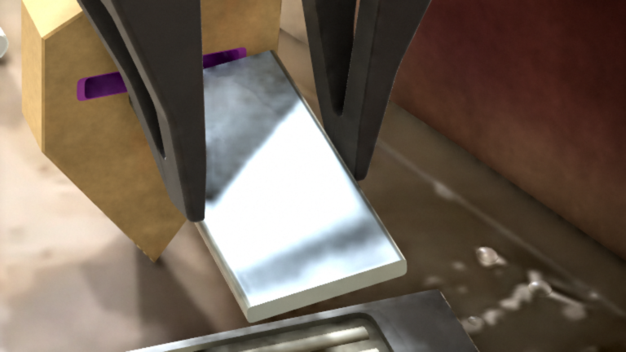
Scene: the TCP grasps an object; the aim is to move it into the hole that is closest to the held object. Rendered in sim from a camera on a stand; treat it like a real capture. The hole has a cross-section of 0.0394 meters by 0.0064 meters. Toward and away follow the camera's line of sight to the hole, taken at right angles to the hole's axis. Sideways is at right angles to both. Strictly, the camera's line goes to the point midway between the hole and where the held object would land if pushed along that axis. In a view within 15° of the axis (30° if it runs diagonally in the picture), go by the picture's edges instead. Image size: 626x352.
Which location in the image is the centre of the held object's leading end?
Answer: (202, 77)
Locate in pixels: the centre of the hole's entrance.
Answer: (162, 73)
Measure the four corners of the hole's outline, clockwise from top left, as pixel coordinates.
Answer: (84, 78), (239, 48), (238, 69), (84, 99)
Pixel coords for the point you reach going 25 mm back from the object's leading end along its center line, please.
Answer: (239, 139)
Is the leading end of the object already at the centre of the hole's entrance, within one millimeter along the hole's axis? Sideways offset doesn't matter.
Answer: Yes
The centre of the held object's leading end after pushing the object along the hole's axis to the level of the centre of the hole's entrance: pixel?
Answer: (202, 76)
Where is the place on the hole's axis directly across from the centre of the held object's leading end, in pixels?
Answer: (163, 74)
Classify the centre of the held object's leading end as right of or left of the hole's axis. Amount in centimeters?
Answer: Right, 0.80 cm
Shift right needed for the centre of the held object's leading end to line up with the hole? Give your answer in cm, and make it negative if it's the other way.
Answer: -0.80
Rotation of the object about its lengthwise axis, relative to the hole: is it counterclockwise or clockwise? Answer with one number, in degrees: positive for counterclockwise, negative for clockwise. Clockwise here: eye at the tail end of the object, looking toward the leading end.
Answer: 6
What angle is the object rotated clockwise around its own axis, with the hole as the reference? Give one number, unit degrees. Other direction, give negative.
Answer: -6
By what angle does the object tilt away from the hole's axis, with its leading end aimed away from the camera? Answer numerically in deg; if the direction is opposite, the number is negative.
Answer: 1
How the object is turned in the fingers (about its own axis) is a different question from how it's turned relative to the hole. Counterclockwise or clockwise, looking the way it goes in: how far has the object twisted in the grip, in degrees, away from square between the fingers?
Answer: counterclockwise, 5 degrees
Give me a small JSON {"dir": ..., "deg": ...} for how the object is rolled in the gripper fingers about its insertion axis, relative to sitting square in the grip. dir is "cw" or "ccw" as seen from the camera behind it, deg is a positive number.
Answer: {"dir": "ccw", "deg": 5}
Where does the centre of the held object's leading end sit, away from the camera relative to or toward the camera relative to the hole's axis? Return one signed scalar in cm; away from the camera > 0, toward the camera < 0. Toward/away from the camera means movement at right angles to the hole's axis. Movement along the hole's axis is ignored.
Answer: 0.73
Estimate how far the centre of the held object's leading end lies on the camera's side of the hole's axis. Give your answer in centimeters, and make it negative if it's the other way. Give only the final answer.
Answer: -0.73
